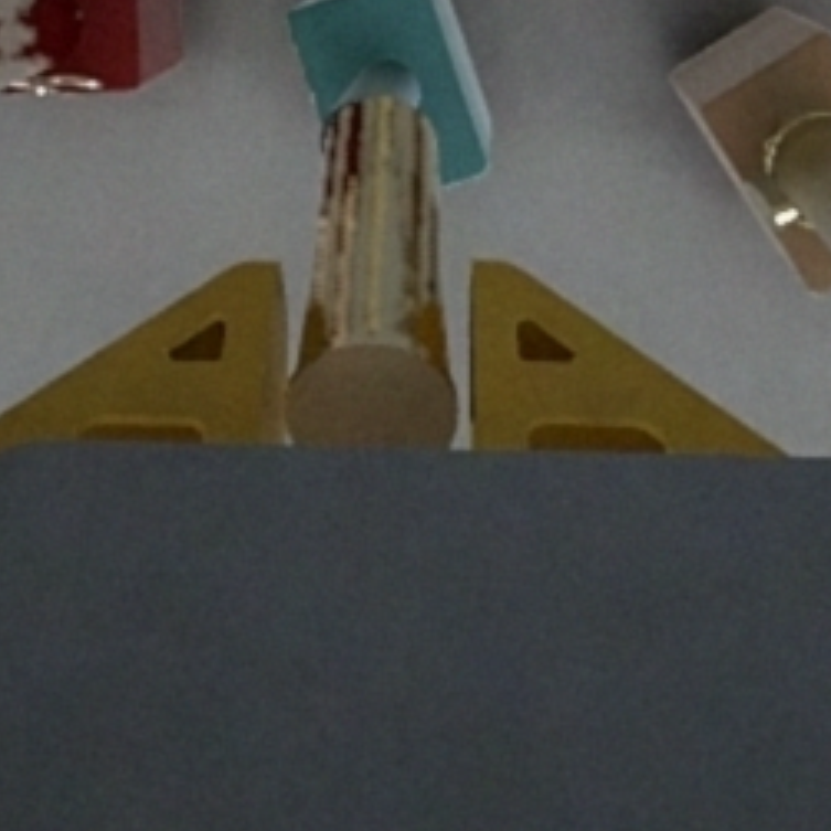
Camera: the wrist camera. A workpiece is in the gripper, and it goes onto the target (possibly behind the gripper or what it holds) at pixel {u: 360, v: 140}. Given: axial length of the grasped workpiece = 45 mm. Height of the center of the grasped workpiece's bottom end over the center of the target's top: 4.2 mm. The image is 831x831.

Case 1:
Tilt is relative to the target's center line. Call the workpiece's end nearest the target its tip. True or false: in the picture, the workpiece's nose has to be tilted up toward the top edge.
False
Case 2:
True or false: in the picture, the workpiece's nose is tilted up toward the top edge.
True
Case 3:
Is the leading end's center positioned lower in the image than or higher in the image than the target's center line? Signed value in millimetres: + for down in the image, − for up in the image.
0
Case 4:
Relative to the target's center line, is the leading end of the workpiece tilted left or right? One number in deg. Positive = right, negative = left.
-3
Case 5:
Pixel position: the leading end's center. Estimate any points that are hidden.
(381, 146)
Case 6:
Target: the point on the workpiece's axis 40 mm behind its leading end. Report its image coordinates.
(372, 379)
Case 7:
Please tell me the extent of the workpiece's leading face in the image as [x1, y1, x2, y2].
[325, 96, 437, 194]
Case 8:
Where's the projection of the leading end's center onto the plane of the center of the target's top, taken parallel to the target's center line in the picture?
(384, 139)
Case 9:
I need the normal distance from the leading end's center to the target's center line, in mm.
3 mm
